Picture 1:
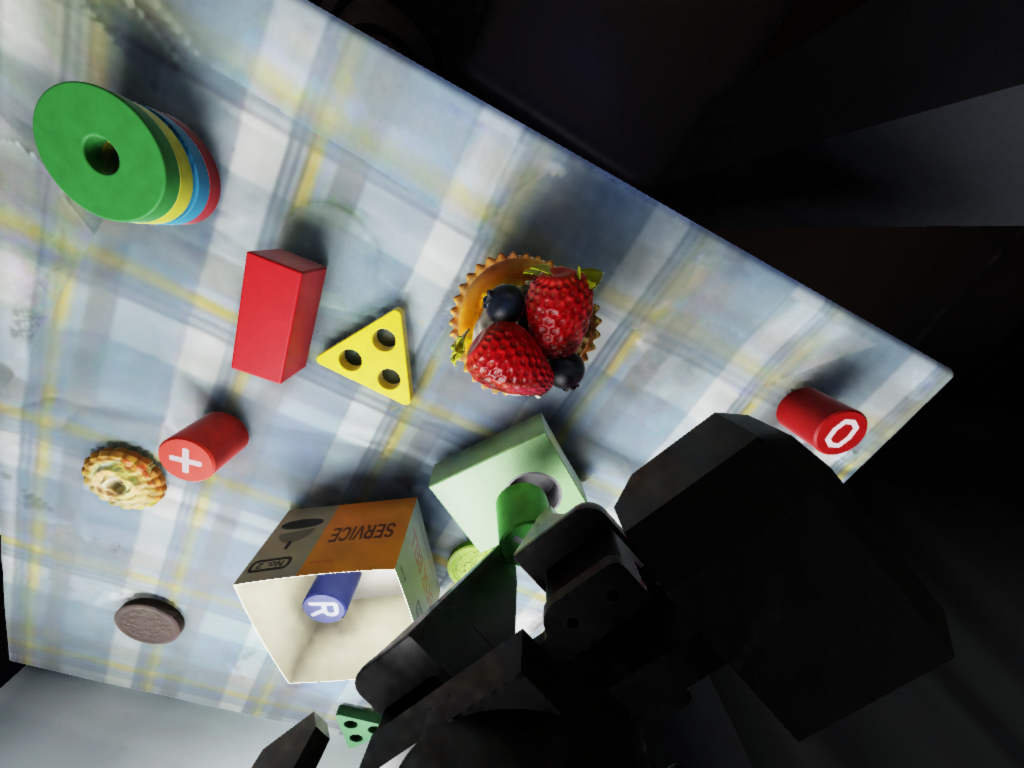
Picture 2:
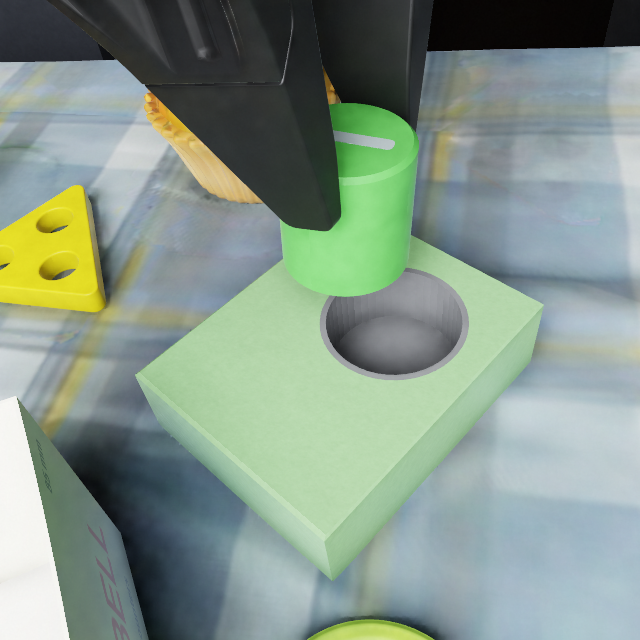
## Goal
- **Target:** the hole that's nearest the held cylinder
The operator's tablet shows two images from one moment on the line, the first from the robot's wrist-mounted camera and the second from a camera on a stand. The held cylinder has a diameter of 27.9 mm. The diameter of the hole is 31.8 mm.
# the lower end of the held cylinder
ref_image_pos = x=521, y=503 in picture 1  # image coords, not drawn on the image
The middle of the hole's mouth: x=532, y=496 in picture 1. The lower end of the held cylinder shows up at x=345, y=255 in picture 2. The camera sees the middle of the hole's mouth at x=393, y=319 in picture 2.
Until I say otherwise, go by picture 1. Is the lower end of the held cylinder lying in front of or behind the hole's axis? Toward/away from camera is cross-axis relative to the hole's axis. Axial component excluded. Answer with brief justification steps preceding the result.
Picture 1: leading end at x=521, y=503, hole at x=532, y=496
Picture 2: leading end at x=345, y=255, hole at x=393, y=319
Let g be the gap along the axis, d the offset away from picture 1's camera, and s the offset to the right in picture 1
s ≈ -6.8 mm
In picture 1 it looks 2.8 mm out along the axis: 0.64 g + 0.77 d + 0.02 s = 2.8
In picture 2 it looks 14.5 mm out along the axis: 0.65 g - 0.68 d + 0.35 s = 14.5
Solving: g = 16.0 mm, d = -9.5 mm
Final answer: In front

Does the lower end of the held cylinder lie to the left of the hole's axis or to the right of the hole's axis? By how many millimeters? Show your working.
Leading end at x=521, y=503, hole at x=532, y=496
Gap along the axis ≈ 16.0 mm
Pushed straight in, it lands at x=519, y=484
Its miss has a component of 11.6 px to the left
Scale that way ≈ 1.71 px/mm
Offset = 11.6 / 1.71 = 6.8 mm
Final answer: 6.8 mm left

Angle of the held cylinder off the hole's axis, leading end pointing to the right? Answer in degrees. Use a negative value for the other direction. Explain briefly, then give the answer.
Leading end at x=521, y=503
20 mm back along its center line: x=526, y=530
If it were straight, that would be at x=523, y=530
The difference has a component of 3.1 px to the right
At about 2.04 px/mm, that's 3.1 / 2.04 = 1.5 mm
Its rear end leans asin(1.5 / 20) = 4° that way, so its leading end points to the left
Final answer: -4

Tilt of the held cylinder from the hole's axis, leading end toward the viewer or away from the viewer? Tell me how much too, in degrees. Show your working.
If it were straight, the held cylinder would be seen about 41° from end-on
It's seen about 40° from end-on
Its rear end leans 41 - 40 = 1° toward the viewer, so its leading end points away from the viewer
Final answer: 1° away

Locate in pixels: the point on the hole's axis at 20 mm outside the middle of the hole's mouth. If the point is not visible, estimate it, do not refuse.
x=535, y=521

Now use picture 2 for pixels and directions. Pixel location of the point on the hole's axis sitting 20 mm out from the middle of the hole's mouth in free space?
x=392, y=258

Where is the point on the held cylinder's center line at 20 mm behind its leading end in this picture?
x=345, y=181

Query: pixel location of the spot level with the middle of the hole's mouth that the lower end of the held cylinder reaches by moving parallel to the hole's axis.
x=349, y=302
